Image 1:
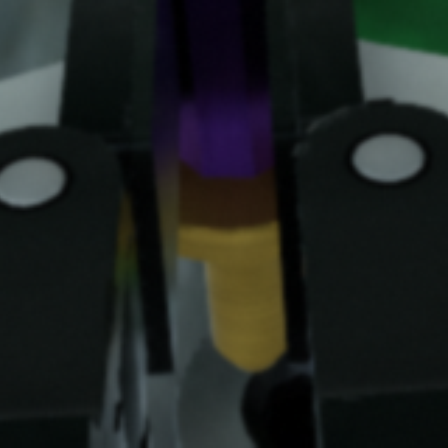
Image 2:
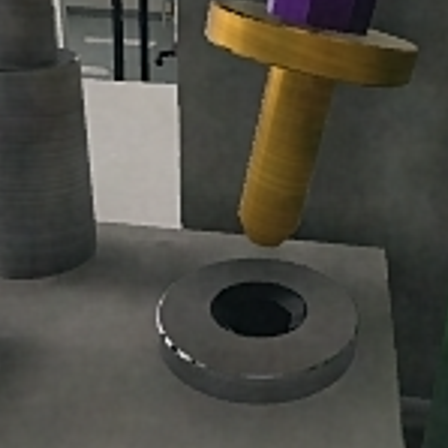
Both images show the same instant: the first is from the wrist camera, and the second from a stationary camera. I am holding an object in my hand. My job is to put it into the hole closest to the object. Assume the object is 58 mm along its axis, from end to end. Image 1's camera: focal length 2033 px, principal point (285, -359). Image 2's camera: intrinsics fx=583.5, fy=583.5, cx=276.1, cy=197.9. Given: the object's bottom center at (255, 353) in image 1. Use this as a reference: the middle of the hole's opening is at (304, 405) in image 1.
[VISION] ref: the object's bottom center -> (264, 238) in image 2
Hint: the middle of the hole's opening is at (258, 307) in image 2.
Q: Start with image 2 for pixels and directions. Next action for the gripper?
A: Tilt the object's rear end 10° left, pivoting on its bottom. Shift the object 4.5 mm towards the camera. Then slide it straight in.
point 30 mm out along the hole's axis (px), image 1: (285, 224)
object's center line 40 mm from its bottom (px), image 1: (225, 30)
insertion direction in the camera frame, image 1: [0.06, 0.78, 0.63]
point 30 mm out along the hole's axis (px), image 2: (267, 76)
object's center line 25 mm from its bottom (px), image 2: (309, 48)
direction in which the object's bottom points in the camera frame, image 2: [-0.22, 0.90, 0.37]
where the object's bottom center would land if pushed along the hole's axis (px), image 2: (262, 288)
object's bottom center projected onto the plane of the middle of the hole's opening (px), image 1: (260, 396)
